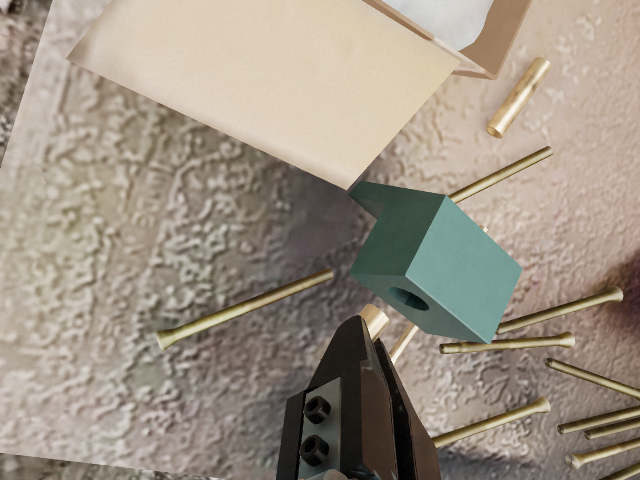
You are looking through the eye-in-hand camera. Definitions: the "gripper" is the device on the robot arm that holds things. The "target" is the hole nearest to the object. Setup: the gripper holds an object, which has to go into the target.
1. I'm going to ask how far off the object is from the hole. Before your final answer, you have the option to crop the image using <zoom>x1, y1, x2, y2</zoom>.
<zoom>330, 230, 460, 360</zoom>
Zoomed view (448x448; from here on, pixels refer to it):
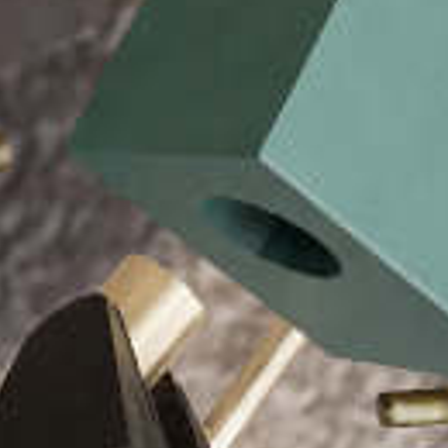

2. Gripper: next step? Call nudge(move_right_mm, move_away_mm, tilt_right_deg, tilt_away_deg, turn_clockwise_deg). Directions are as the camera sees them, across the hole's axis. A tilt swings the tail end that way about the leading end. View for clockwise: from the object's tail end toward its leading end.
nudge(5.9, 10.5, 12, 2, 0)
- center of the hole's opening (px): [270, 237]
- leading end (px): [166, 288]
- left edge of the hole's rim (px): [199, 201]
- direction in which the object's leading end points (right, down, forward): [0.65, -0.69, 0.30]
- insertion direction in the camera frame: [0.48, -0.82, 0.31]
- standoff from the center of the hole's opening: 11.2 mm
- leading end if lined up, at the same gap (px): [215, 346]
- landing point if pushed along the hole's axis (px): [225, 174]
